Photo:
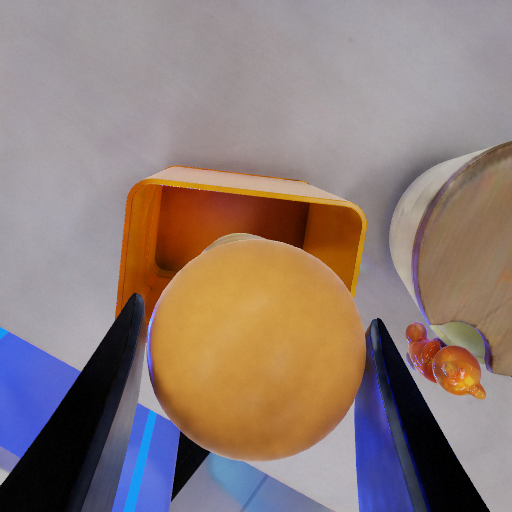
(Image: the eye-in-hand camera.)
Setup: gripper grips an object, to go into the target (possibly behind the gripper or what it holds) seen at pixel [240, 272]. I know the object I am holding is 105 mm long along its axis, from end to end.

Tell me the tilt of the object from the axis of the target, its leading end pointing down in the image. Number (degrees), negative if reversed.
2.9
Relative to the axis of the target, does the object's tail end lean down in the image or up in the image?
Up
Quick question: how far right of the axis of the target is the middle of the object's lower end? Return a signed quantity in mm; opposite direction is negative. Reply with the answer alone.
-0.3
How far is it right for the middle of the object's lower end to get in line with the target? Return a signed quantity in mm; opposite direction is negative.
0.3
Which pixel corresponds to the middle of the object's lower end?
(240,274)
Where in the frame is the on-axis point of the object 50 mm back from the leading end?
(247,308)
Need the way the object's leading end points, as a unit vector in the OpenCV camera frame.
[-0.07, -0.15, 0.99]
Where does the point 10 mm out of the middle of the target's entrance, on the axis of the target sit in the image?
(241,279)
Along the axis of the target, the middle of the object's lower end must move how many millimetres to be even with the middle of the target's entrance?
Unclear when looking along the axis: about 0 to 5 mm. A side view would help.
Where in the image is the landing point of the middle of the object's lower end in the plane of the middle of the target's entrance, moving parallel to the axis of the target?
(239,273)
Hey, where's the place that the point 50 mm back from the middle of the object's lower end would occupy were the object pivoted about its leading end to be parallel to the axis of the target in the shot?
(247,317)
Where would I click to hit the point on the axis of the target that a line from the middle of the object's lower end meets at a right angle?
(240,274)
